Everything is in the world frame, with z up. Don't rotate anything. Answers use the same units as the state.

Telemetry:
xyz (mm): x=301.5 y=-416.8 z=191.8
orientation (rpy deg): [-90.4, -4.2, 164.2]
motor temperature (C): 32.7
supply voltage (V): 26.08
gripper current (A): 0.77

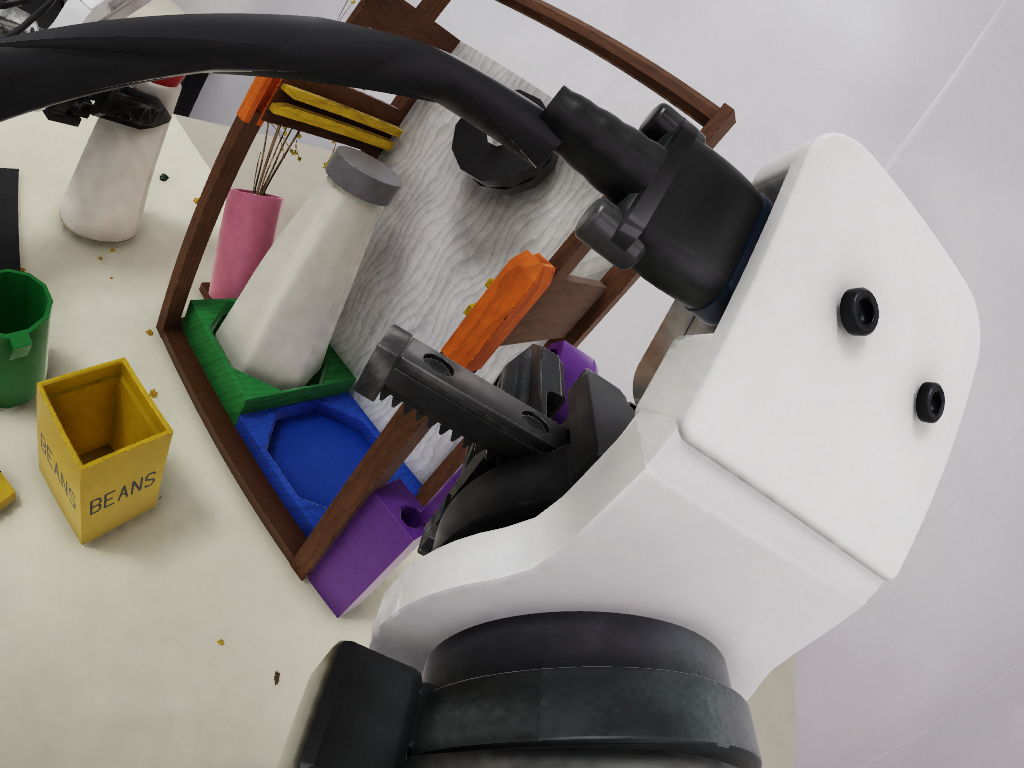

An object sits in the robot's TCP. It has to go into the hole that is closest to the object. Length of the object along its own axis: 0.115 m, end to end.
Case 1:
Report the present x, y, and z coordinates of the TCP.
x=301.5 y=-416.8 z=191.8

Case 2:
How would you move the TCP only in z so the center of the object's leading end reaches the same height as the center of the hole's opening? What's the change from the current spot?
x=0.0 y=0.0 z=-2.8

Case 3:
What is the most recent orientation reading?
[-90.4, -4.2, 164.2]
